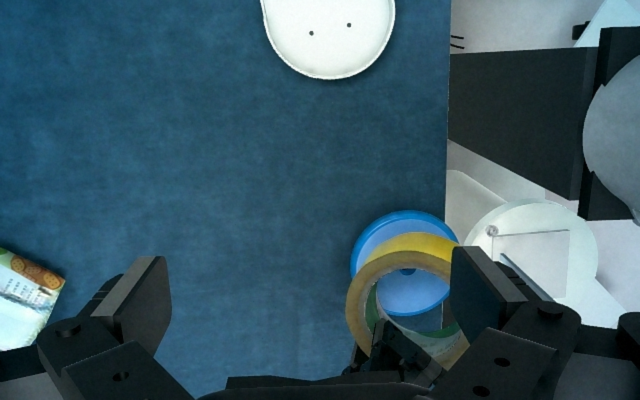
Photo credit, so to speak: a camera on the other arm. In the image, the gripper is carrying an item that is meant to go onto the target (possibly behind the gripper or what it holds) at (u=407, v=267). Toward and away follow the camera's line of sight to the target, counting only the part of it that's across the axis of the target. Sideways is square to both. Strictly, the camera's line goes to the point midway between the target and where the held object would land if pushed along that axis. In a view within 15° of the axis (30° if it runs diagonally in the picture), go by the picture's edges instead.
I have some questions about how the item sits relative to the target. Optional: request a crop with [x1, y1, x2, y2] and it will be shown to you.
[280, 170, 510, 400]
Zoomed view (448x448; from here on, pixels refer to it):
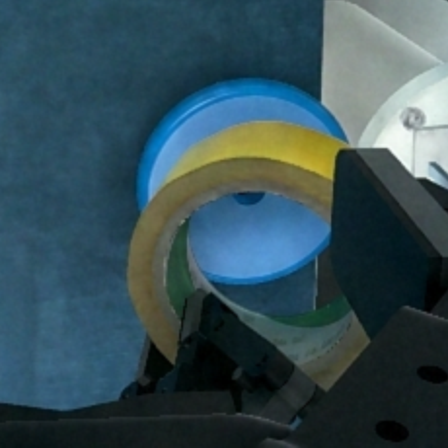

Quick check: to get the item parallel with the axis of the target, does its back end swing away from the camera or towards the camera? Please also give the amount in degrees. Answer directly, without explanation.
away, 13°

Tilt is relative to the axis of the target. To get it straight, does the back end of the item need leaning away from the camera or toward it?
Away from the camera

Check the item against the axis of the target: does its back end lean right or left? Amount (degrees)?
left, 18°

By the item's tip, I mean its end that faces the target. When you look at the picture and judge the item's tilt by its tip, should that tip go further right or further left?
The tip should go further left.

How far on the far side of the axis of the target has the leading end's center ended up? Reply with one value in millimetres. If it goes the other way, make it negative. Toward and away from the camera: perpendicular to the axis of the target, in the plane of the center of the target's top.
+0.2
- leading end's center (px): x=273, y=237
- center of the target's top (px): x=248, y=189
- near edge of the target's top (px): x=201, y=101
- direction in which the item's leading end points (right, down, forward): [0.33, -0.21, 0.92]
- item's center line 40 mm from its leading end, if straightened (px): x=298, y=283
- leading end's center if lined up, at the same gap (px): x=274, y=236
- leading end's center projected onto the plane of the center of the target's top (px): x=248, y=189
